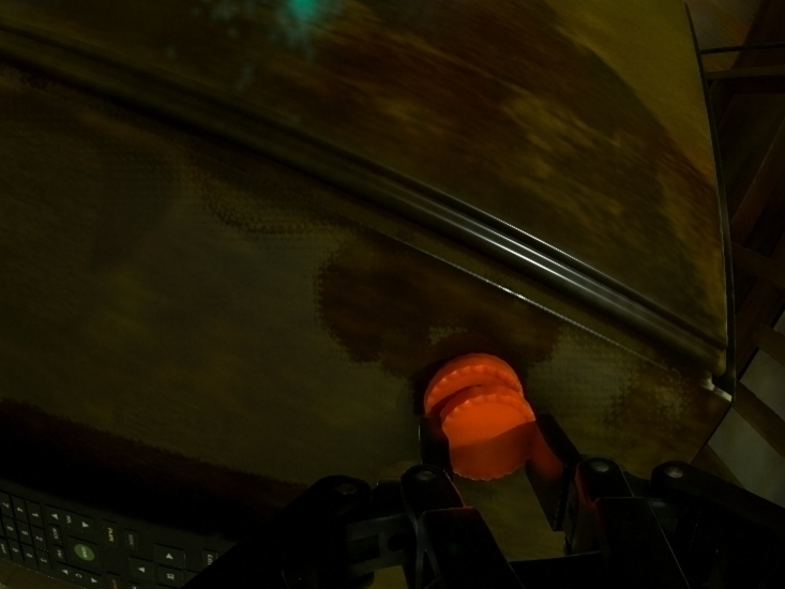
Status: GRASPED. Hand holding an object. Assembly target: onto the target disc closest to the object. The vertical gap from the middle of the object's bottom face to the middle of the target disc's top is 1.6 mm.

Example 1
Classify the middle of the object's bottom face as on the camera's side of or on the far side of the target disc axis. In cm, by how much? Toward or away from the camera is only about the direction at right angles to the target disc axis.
far side, 0.6 cm

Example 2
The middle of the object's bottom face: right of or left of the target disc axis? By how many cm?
right, 0.2 cm

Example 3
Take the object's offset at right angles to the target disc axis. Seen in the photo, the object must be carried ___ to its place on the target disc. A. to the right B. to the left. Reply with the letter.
B

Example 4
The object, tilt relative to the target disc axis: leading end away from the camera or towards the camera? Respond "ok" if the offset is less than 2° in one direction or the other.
ok

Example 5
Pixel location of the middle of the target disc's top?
(475, 411)

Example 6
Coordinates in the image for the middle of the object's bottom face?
(485, 428)

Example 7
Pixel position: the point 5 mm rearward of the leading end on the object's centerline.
(487, 436)

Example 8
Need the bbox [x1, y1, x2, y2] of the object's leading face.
[435, 384, 533, 468]

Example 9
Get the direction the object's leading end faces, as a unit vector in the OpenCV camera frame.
[0.00, -0.35, 0.94]

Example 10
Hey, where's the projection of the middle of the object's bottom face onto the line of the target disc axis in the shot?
(475, 414)

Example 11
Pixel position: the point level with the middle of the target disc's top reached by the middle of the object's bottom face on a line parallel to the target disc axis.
(484, 425)

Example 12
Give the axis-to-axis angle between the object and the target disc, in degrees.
1°
